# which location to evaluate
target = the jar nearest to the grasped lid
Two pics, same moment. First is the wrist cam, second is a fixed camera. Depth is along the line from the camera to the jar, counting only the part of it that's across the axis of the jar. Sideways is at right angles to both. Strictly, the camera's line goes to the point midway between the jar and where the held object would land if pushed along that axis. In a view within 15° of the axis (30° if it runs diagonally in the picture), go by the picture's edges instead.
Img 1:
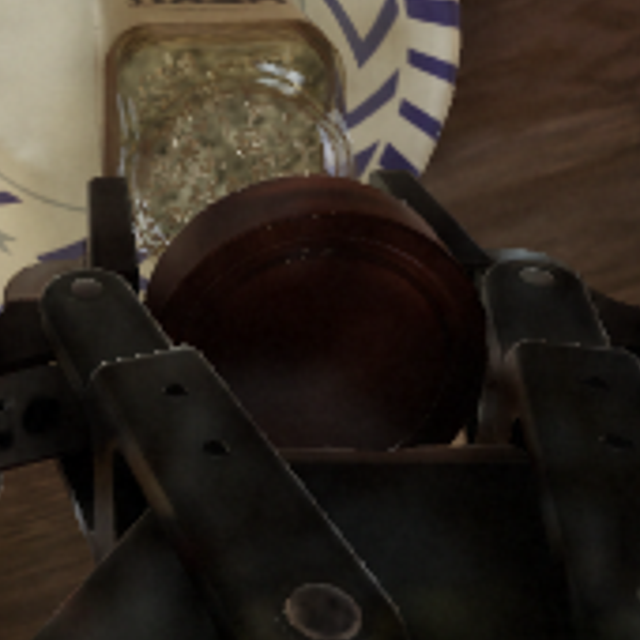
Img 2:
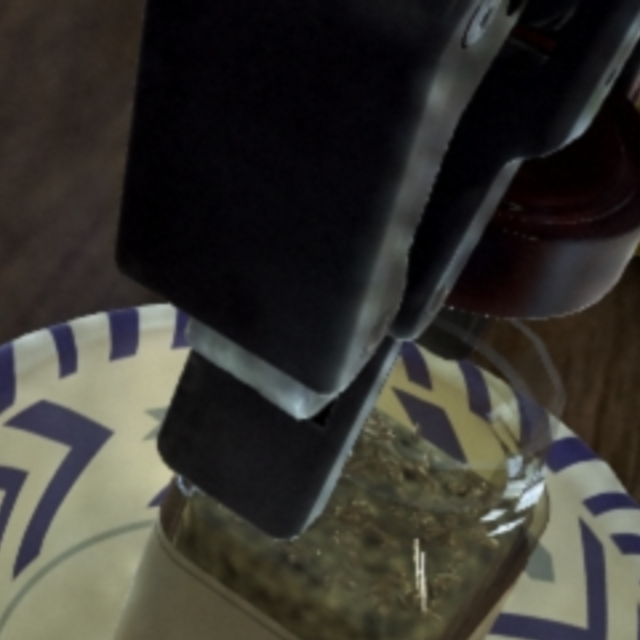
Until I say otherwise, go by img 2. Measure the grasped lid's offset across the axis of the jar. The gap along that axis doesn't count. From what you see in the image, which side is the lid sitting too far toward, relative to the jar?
The left
